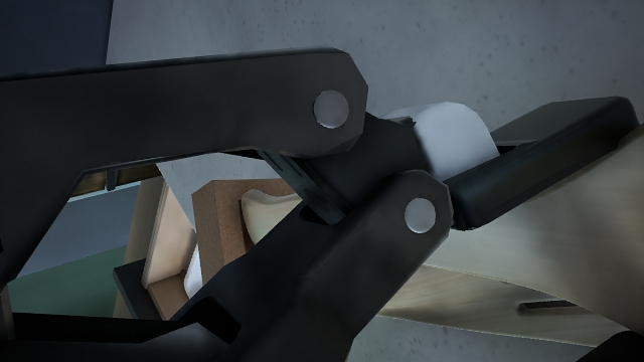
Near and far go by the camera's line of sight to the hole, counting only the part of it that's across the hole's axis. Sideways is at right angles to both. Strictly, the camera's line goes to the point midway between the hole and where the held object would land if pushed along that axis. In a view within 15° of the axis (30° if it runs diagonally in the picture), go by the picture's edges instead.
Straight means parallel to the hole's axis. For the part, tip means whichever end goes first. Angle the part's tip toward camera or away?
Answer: toward
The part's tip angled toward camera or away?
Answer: away
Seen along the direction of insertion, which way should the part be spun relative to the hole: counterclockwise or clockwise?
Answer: It should be spun clockwise.
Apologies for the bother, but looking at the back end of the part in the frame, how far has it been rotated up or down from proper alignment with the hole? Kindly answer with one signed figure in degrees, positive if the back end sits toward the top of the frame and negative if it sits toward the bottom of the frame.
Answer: -10°
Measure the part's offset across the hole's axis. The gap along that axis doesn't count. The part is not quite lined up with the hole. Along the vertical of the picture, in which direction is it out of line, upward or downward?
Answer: Upward
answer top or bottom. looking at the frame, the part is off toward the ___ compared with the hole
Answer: top
